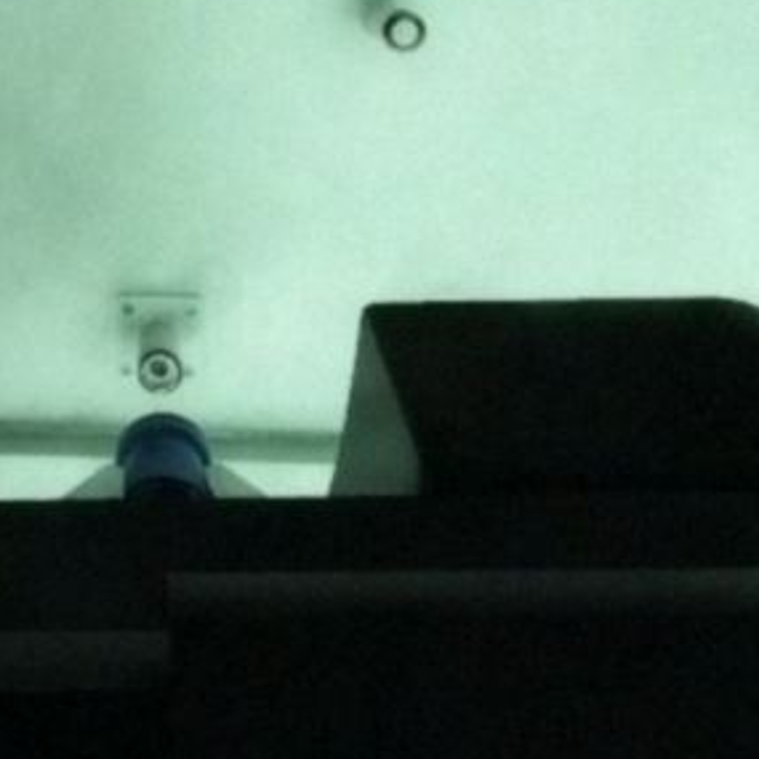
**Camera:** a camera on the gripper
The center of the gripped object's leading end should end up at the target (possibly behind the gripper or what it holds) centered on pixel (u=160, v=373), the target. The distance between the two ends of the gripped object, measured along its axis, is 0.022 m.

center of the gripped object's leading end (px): (163, 454)
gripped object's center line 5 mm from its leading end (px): (163, 475)
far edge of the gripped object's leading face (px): (165, 498)
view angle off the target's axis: 25°
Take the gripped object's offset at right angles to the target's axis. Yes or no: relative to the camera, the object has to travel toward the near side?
No
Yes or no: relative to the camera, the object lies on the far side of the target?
No
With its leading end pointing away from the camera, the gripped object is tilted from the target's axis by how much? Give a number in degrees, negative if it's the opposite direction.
-5
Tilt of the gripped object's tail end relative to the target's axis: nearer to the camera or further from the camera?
further
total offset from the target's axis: 4.0 mm
